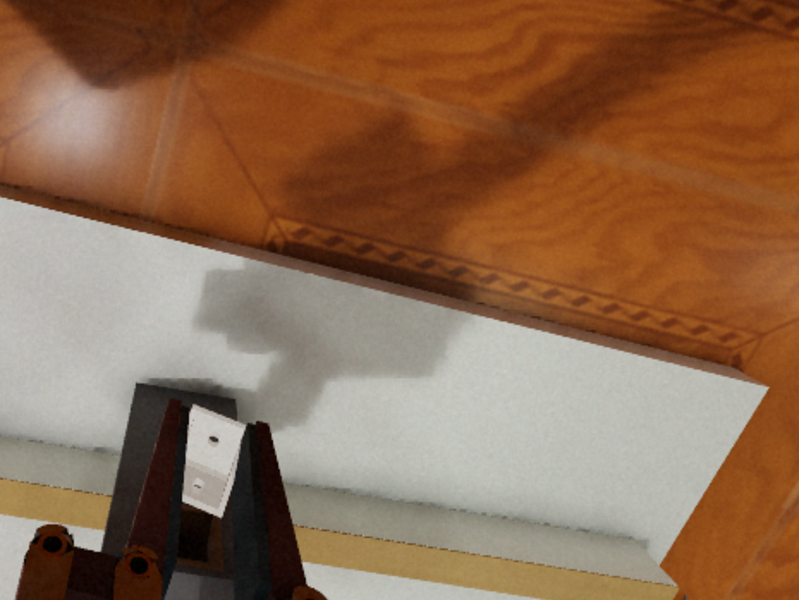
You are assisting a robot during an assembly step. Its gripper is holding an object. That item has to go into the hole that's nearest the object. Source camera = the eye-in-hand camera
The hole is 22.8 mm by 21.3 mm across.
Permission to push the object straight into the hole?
Not yet. Swing the object's back end 5° left, pivoting on its leading end. Twist it 14° counterclockwise, as seen from its back end. Shift the object 1.7 mm left. Then push it straight in.

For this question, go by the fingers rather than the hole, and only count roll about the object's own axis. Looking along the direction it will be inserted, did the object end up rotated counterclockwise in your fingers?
No

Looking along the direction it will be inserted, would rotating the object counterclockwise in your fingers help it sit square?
Yes

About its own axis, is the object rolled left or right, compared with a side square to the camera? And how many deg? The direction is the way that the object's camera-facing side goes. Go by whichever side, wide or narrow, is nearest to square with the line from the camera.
1° left
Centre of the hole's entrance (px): (182, 532)
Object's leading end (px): (198, 485)
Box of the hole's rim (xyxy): [147, 504, 215, 563]
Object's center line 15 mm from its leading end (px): (210, 449)
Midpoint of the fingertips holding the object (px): (210, 441)
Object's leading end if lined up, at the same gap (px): (193, 483)
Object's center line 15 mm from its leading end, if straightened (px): (206, 447)
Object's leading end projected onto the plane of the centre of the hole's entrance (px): (186, 534)
